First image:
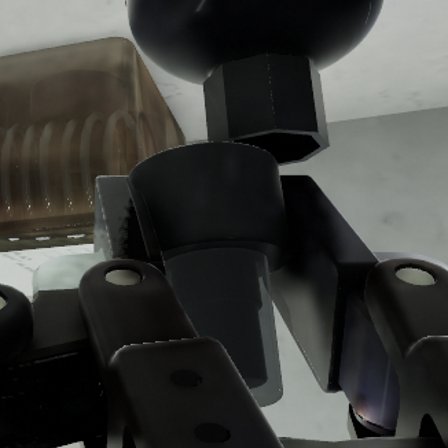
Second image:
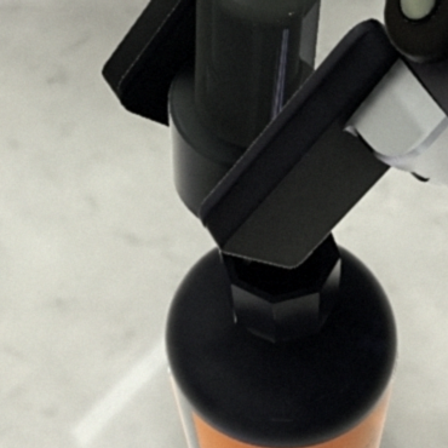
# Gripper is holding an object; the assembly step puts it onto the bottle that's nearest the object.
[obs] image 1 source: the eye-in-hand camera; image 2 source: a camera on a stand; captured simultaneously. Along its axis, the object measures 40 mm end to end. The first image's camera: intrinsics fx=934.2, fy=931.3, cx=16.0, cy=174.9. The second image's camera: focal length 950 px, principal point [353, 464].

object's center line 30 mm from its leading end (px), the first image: [222, 340]
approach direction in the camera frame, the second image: [-0.05, 0.35, 0.93]
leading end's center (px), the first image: [201, 172]
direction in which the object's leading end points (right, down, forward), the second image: [-0.14, 0.39, 0.91]
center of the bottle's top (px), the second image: [279, 249]
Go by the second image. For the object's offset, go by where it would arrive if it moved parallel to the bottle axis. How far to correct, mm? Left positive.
-4.5 mm
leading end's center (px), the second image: [248, 176]
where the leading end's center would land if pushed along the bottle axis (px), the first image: [199, 148]
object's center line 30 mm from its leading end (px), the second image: [257, 35]
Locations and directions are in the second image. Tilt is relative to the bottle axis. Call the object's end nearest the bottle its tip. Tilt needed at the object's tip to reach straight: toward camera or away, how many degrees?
Away, 1.8°
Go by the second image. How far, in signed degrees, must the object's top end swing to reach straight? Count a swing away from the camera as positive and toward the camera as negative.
-1.8°
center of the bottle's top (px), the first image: [268, 150]
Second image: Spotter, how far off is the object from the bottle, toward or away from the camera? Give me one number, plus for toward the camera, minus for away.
-11.8 mm
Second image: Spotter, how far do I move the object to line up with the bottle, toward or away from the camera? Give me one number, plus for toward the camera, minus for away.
+11.8 mm
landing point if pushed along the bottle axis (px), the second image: [250, 193]
